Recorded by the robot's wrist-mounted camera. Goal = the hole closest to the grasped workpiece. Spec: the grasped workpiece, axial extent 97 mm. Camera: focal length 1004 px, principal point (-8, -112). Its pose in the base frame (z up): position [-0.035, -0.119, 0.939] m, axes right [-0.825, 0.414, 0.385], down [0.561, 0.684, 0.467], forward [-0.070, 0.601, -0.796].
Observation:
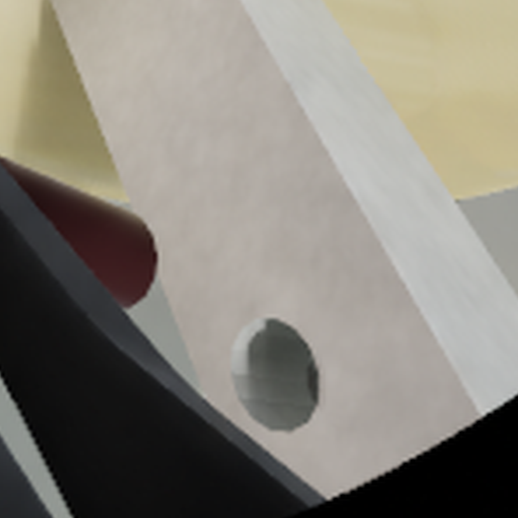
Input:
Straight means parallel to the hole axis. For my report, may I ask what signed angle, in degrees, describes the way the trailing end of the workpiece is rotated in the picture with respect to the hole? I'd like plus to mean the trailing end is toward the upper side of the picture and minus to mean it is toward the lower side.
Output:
+5°
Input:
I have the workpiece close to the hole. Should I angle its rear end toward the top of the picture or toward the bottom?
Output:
Bottom
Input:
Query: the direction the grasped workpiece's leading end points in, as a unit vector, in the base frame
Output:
[-0.37, 0.93, 0.03]
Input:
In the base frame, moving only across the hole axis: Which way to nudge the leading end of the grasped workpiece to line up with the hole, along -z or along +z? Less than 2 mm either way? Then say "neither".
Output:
+z
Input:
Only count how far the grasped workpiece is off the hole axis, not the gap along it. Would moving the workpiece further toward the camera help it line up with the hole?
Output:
No
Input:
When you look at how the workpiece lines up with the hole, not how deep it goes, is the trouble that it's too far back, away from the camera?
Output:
No
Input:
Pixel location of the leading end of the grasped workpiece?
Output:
(126, 261)
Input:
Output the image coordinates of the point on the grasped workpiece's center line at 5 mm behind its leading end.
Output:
(98, 250)
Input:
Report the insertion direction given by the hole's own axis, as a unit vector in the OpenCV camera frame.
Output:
[0.74, 0.36, 0.57]
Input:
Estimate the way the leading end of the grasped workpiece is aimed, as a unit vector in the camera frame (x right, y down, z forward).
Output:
[0.70, 0.44, 0.56]
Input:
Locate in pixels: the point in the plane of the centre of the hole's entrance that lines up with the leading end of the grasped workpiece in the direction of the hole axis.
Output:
(298, 300)
